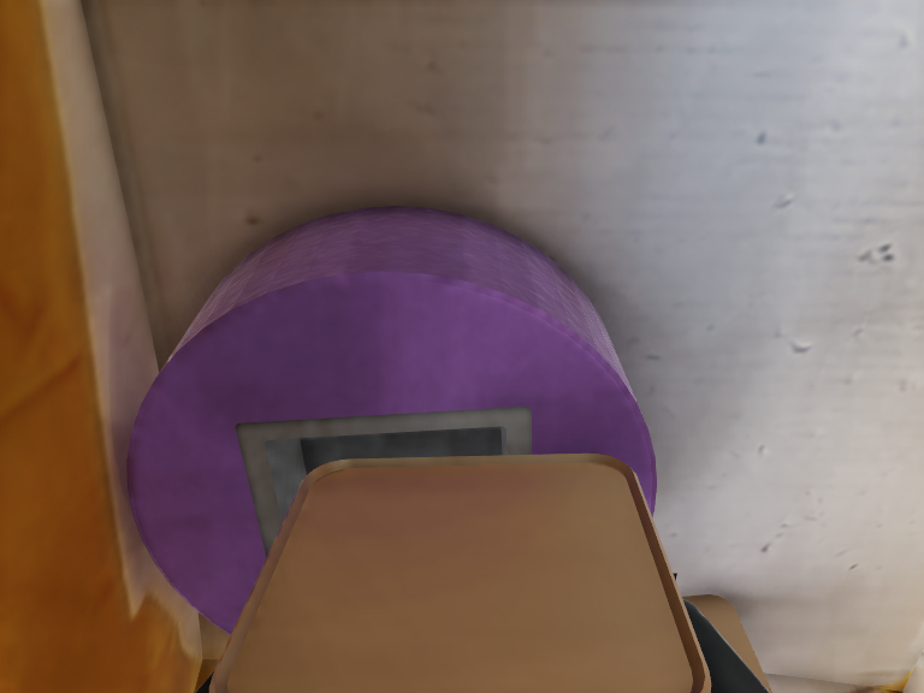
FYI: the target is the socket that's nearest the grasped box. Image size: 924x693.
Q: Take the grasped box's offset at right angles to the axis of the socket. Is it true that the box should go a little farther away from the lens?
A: Yes
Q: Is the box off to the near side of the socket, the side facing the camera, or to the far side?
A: near
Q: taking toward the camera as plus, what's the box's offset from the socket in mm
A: +20 mm
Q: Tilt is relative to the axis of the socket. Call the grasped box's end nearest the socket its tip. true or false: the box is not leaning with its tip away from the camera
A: false
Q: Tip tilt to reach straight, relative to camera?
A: 8° toward the camera.
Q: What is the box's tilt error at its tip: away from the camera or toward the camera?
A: The tip is off by 8° away from the camera.
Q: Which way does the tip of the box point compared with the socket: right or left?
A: Right
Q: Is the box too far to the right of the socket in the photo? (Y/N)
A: Y
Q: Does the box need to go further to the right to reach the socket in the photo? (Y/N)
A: N
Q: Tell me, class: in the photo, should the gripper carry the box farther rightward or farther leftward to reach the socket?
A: It should carry it farther leftward.
